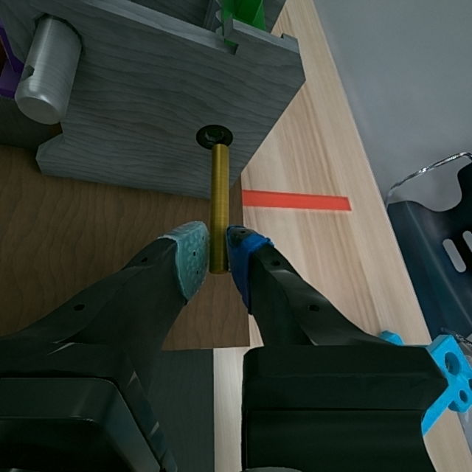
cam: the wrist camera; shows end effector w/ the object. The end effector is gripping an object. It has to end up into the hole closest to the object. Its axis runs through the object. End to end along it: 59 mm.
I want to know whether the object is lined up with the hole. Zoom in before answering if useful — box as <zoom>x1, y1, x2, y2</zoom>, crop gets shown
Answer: <zoom>160, 120, 260, 220</zoom>
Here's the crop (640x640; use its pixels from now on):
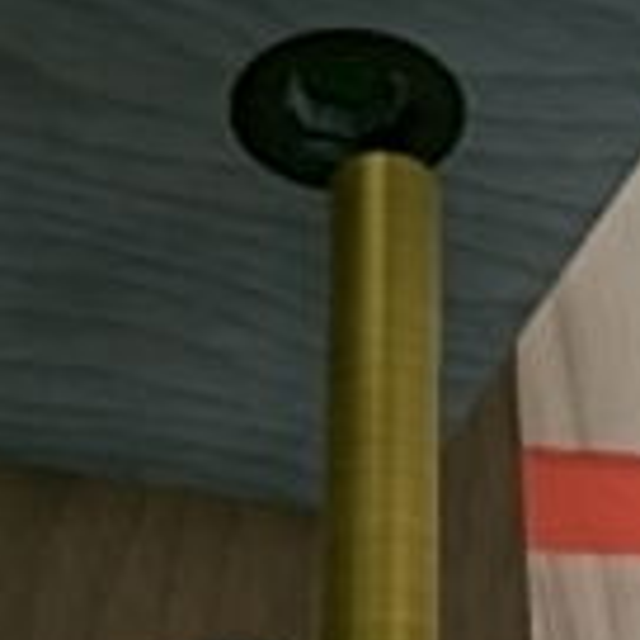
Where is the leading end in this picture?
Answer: [384, 180]
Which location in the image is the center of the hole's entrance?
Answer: [349, 113]
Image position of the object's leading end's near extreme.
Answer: [385, 146]
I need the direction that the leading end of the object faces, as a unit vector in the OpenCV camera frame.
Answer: [-0.01, -0.95, 0.31]
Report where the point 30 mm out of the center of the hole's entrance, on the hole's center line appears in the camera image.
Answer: [345, 462]
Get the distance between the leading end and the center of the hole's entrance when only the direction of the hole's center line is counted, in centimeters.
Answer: 0.67
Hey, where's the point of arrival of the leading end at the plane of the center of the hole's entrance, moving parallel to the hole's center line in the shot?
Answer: [384, 108]
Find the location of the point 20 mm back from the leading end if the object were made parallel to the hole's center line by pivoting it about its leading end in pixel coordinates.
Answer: [383, 416]
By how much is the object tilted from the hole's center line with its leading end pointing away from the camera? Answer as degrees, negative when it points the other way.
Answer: -3
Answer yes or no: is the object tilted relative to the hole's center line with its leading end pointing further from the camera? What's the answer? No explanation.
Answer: no
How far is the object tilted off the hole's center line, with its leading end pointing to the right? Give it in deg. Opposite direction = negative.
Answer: 0
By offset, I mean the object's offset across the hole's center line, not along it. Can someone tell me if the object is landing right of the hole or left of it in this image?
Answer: It's landing right of it.
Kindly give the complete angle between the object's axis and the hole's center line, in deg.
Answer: 3
